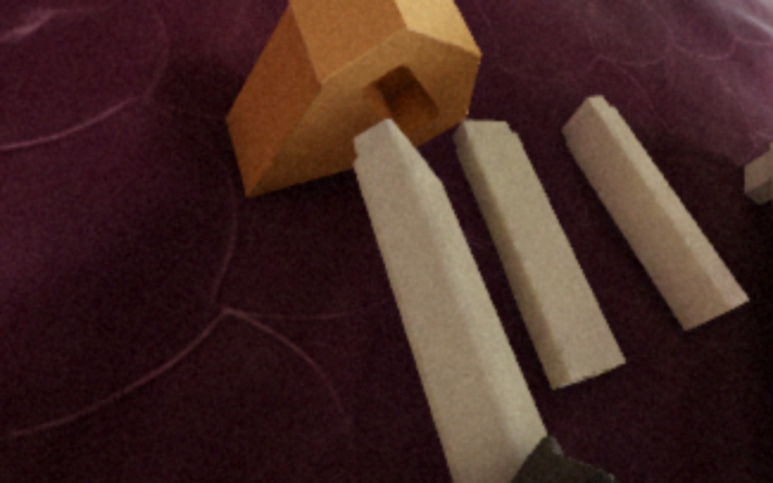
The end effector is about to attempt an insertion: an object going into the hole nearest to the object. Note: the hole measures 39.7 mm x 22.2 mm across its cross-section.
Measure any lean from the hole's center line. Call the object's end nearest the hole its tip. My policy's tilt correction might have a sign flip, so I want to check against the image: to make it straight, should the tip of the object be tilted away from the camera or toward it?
The tip should be tilted toward the camera.
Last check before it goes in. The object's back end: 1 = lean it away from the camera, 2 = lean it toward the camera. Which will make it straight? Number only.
1
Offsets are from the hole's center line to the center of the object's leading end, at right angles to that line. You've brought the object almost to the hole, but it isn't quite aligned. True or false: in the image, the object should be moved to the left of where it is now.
False
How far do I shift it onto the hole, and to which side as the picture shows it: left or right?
11.6 mm to the right
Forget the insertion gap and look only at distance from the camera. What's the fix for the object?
Move it away from the camera.
